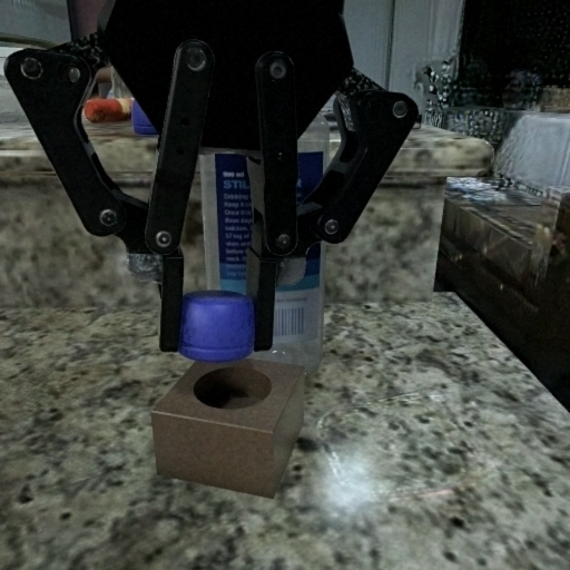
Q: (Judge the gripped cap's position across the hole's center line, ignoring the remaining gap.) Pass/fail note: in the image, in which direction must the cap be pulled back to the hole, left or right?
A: Right
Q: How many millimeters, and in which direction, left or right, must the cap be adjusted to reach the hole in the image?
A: 6.6 mm, right
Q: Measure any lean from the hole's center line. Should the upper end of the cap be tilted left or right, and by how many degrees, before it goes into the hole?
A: Left, 4.9 degrees
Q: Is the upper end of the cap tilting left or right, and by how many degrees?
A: Right, 4.9 degrees
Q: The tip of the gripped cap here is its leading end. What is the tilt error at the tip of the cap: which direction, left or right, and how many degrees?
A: Left, 4.9°
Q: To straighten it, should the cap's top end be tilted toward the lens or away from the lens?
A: Toward the lens, 9.8 degrees.
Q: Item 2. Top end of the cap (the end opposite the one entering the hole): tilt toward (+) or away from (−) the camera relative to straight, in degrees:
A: -9.8°
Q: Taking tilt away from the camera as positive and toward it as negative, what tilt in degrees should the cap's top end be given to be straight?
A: -9.8°
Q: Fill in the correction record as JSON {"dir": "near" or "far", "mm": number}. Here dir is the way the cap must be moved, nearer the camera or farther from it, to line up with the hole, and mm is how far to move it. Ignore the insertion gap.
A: {"dir": "far", "mm": 3.4}
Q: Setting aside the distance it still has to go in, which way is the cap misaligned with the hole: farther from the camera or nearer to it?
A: Nearer
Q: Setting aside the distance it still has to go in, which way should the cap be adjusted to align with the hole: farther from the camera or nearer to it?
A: Farther
